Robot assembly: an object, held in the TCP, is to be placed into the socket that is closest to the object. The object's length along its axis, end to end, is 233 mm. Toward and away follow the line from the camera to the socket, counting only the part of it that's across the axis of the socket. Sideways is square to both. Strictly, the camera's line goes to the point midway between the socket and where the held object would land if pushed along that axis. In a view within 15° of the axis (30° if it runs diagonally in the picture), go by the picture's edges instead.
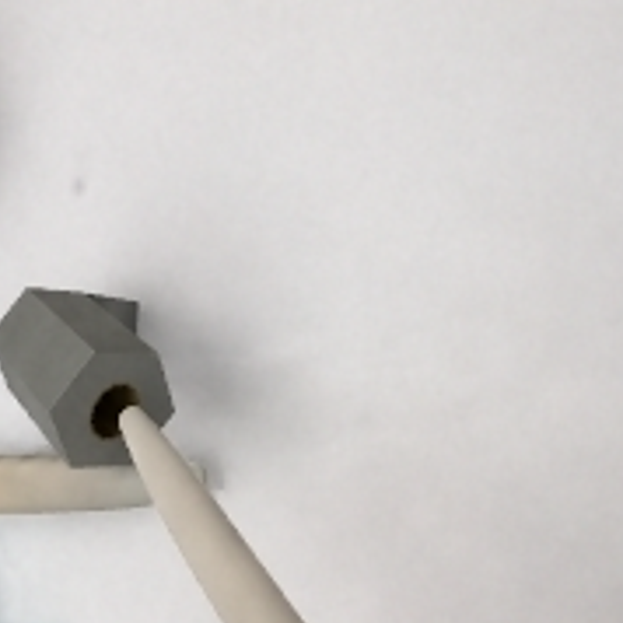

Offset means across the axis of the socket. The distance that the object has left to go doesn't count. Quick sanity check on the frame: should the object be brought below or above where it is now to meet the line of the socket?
Below
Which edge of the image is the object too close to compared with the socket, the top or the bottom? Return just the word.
top
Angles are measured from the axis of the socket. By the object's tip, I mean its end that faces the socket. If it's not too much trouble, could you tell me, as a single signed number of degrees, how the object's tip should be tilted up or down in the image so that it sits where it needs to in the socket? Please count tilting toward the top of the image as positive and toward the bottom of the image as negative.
-10°
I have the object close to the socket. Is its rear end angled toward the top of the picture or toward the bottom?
Bottom
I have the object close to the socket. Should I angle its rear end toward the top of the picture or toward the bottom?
Top
